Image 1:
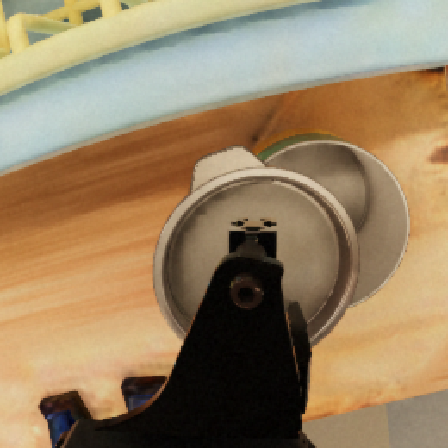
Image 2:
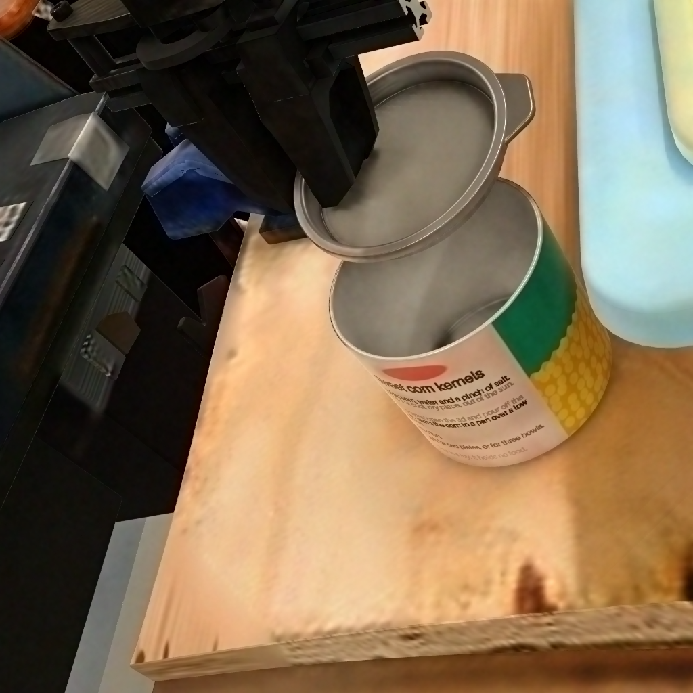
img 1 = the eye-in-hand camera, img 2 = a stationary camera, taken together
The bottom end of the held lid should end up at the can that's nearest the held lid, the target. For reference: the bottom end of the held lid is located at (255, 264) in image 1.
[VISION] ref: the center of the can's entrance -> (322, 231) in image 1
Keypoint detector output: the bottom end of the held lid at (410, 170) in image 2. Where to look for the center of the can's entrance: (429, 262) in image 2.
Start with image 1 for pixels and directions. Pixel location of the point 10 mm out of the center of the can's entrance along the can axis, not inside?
(327, 240)
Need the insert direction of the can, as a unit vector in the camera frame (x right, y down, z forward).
[-0.02, -0.43, 0.90]
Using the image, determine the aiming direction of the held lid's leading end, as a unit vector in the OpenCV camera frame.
[-0.20, -0.41, 0.89]
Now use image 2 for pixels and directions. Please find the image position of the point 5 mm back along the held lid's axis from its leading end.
(400, 159)
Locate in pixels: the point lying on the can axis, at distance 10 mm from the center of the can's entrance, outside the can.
(411, 237)
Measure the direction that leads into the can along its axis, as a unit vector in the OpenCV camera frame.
[0.50, 0.57, 0.66]
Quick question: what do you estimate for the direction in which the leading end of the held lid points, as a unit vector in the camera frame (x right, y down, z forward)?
[0.53, 0.41, 0.74]
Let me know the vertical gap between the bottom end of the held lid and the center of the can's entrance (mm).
11.8 mm
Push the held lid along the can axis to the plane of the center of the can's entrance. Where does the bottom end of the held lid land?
(430, 200)
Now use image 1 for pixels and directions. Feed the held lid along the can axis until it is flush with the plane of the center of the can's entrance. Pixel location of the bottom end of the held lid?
(254, 252)
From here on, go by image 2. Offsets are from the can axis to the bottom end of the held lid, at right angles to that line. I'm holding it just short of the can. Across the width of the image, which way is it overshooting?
To the right.
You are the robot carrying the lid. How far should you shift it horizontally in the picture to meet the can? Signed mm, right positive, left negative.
-9.2 mm
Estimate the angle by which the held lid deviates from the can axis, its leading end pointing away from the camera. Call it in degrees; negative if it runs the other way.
8
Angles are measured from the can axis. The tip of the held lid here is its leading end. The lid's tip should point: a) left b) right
a
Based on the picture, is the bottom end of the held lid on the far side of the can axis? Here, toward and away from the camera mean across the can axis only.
Yes
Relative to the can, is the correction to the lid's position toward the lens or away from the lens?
Toward the lens
